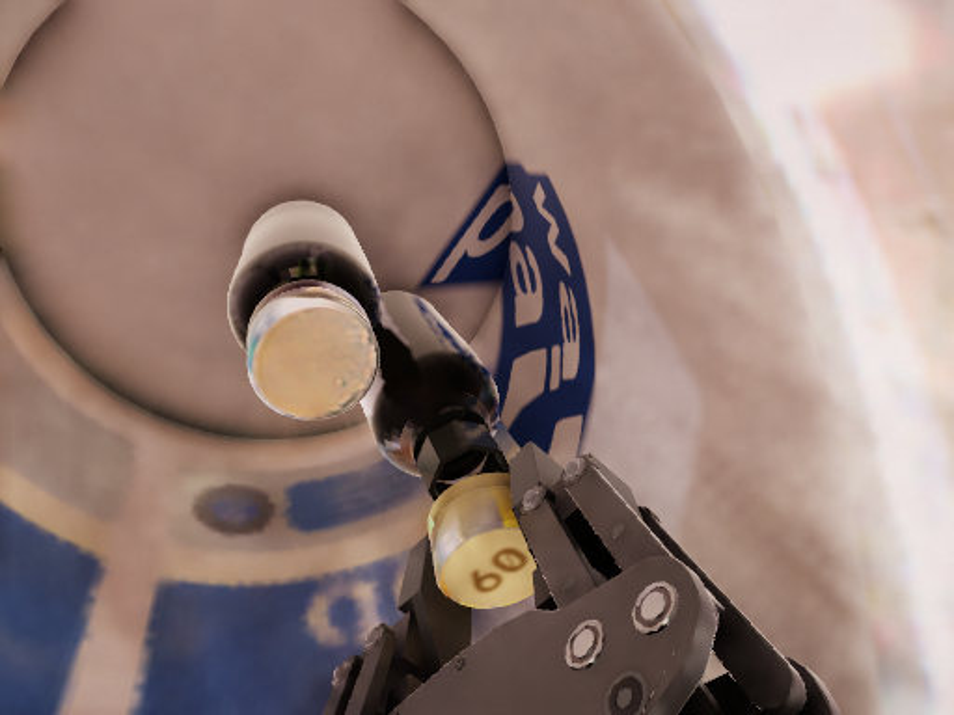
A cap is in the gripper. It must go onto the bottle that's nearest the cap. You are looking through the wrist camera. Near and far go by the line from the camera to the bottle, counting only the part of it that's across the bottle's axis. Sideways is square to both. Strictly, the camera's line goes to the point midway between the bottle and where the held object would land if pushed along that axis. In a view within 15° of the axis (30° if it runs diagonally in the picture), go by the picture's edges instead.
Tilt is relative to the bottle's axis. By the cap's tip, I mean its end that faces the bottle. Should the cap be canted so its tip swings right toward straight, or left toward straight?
Left
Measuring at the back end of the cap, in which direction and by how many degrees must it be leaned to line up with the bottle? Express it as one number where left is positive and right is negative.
-12°
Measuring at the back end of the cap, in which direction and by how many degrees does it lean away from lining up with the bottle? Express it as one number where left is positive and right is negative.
+12°
